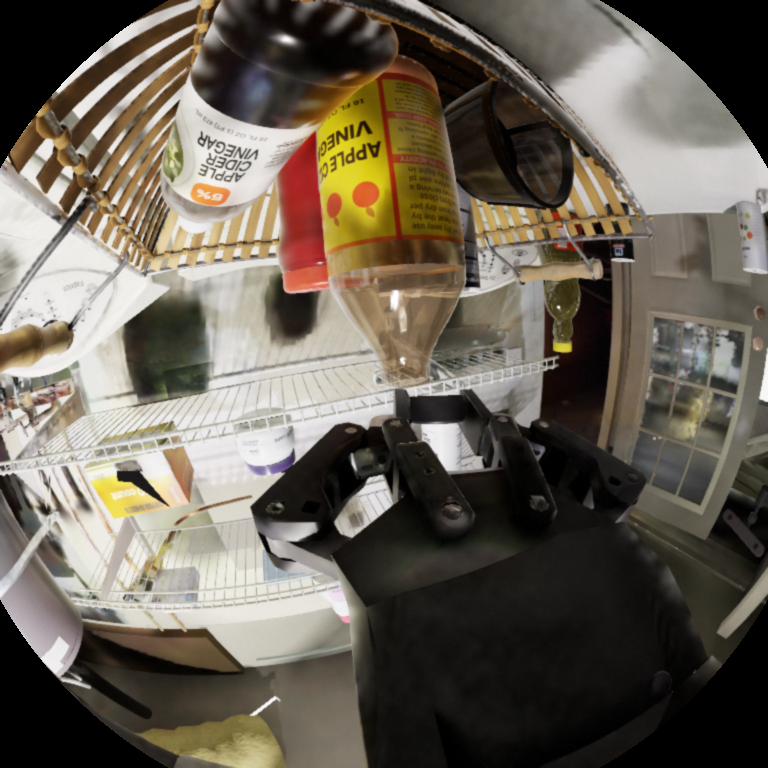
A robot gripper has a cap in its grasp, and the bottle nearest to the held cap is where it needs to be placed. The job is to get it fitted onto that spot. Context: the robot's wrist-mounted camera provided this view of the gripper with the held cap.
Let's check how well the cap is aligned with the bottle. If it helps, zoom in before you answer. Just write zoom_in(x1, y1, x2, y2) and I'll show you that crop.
zoom_in(360, 290, 560, 490)
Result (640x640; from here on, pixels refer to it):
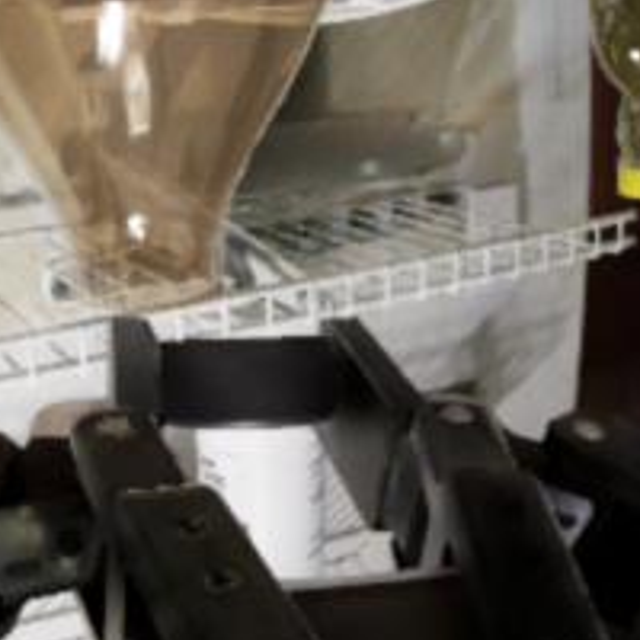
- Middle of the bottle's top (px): [147, 288]
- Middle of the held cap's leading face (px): [244, 339]
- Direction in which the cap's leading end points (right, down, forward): [-0.02, -1.00, 0.07]
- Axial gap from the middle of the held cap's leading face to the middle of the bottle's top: 8 mm
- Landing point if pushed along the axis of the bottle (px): [242, 291]
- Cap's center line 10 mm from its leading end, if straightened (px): [245, 395]
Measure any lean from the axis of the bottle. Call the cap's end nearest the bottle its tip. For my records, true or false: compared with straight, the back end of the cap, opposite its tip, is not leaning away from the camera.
True
